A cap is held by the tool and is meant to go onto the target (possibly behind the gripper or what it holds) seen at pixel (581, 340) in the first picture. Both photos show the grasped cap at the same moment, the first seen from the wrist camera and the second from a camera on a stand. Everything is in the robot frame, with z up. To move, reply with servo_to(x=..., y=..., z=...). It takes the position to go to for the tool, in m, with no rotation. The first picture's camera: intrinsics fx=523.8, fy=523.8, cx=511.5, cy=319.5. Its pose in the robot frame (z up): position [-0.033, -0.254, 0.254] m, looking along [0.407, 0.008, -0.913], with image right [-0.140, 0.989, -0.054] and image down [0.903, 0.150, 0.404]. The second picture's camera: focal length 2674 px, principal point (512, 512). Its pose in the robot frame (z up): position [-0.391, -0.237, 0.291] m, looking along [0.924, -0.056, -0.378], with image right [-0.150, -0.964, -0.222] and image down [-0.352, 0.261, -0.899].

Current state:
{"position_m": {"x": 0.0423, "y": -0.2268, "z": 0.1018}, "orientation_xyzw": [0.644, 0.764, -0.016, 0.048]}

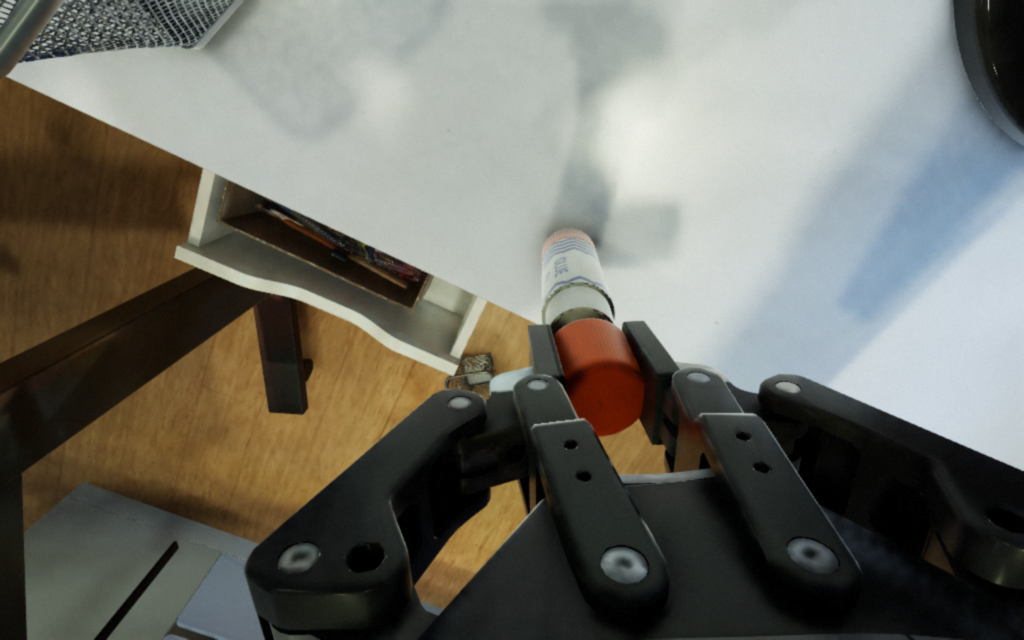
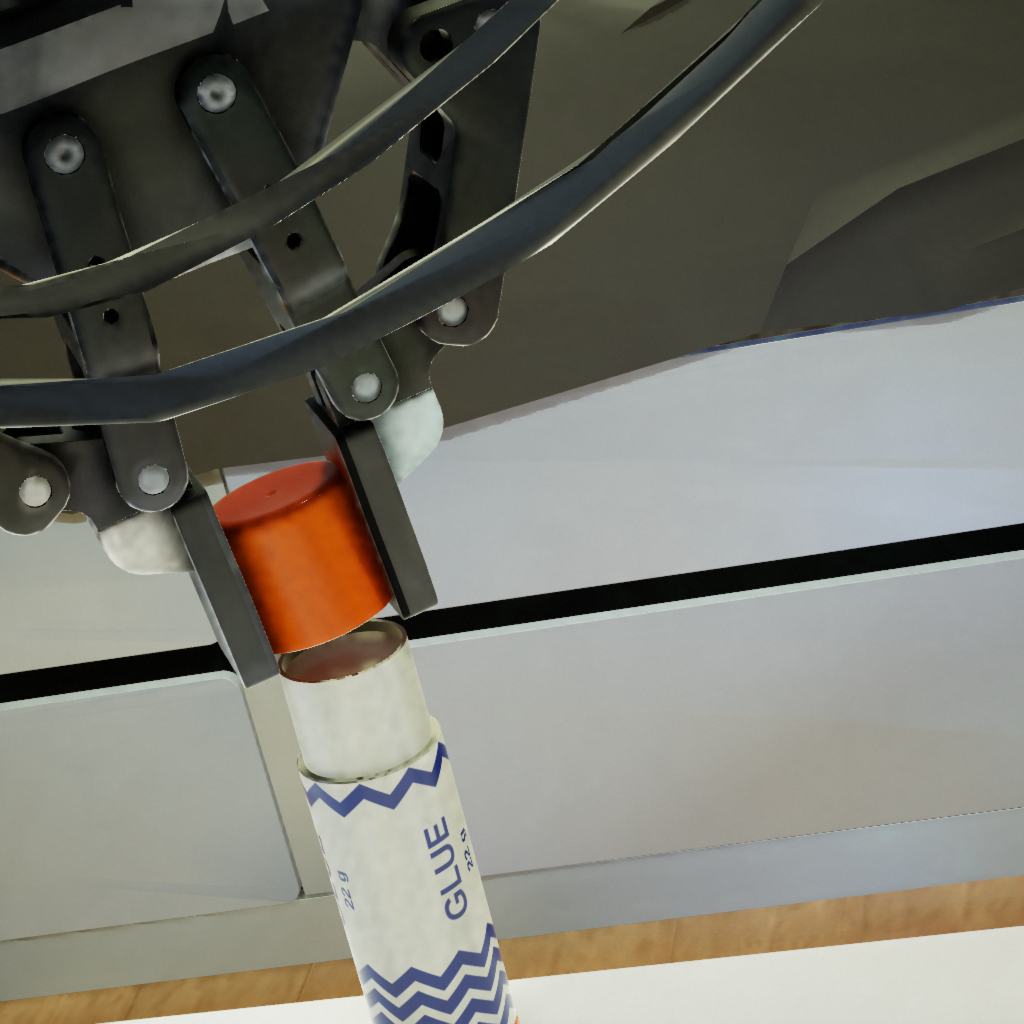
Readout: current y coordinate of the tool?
-0.2268
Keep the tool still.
servo_to(x=0.0423, y=-0.2268, z=0.1018)
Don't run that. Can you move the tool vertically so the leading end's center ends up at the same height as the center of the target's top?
servo_to(x=0.0423, y=-0.2268, z=0.0954)
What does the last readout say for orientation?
[0.644, 0.764, -0.016, 0.048]
